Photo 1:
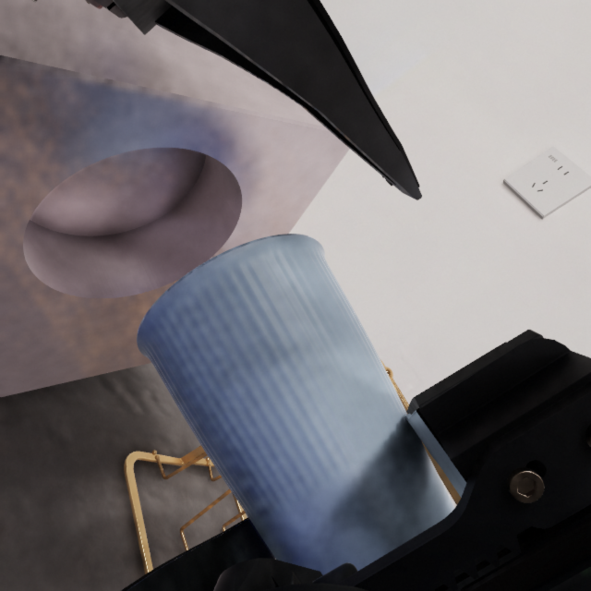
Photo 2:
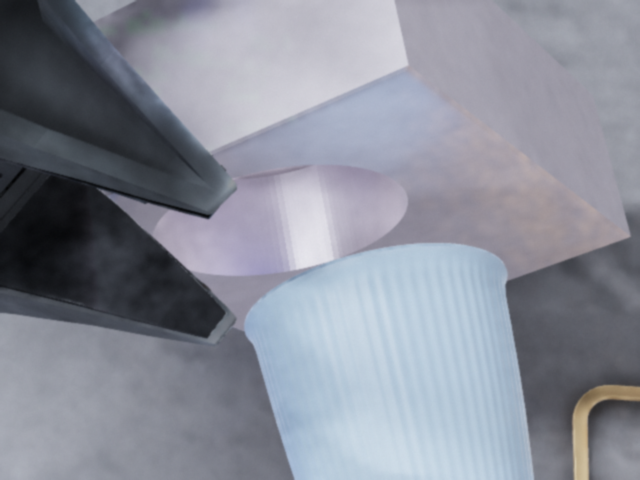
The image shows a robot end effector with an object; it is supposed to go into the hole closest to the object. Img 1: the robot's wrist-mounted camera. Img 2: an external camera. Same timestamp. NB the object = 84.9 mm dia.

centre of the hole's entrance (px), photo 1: (145, 234)
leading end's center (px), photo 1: (236, 302)
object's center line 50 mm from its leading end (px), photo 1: (297, 407)
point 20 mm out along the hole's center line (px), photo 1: (163, 272)
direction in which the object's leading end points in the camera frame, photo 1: [-0.51, -0.79, 0.35]
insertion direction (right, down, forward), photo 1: [-0.48, -0.79, 0.37]
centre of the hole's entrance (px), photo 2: (280, 224)
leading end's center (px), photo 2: (375, 301)
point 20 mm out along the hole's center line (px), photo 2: (290, 279)
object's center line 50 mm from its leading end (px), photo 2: (410, 451)
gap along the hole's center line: 36.4 mm
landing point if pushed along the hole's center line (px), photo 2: (355, 198)
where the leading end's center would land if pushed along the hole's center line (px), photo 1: (201, 237)
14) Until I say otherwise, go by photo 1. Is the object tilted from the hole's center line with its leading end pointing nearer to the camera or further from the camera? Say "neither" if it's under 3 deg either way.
neither
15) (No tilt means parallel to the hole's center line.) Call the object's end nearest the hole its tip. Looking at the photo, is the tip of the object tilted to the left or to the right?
To the left.
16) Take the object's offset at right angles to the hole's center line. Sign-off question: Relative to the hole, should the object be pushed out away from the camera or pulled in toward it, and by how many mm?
In toward the camera, 18.3 mm
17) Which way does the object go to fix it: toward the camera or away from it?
Toward the camera, 18.3 mm.
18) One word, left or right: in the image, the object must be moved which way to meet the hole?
left
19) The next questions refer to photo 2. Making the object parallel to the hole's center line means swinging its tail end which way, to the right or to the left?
left
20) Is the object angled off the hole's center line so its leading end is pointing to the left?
yes
